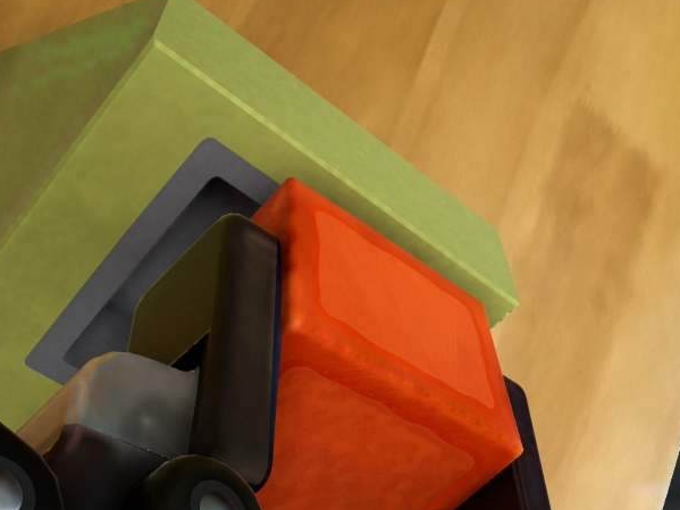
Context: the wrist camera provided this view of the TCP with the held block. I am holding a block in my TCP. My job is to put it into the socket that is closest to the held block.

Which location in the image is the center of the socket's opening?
[245, 340]
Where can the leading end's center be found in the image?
[309, 322]
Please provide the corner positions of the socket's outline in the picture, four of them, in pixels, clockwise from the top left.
[214, 173], [432, 321], [269, 475], [58, 358]
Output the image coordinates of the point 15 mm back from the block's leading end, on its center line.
[315, 398]
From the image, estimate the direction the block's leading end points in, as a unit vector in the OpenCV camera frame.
[-0.11, -0.63, 0.77]
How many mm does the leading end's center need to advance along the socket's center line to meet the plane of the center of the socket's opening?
7.7 mm
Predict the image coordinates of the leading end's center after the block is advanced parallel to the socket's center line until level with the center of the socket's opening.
[310, 293]
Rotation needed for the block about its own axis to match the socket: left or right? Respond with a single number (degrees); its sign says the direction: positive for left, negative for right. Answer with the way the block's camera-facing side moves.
0
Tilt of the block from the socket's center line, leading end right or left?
Left
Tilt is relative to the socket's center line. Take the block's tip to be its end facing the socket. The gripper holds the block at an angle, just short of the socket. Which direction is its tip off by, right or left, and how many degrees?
Left, 4 degrees
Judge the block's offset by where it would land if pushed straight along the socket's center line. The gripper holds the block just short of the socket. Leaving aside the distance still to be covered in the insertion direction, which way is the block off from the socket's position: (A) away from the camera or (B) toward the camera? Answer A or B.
B
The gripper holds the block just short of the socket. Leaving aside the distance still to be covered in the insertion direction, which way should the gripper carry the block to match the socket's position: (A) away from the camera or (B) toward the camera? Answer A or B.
A
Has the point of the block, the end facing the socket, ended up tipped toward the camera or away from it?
Toward the camera
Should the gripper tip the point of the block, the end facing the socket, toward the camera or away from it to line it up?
Away from it
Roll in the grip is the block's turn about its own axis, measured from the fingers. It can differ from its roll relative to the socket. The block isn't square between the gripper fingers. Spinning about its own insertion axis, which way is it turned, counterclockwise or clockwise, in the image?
counterclockwise
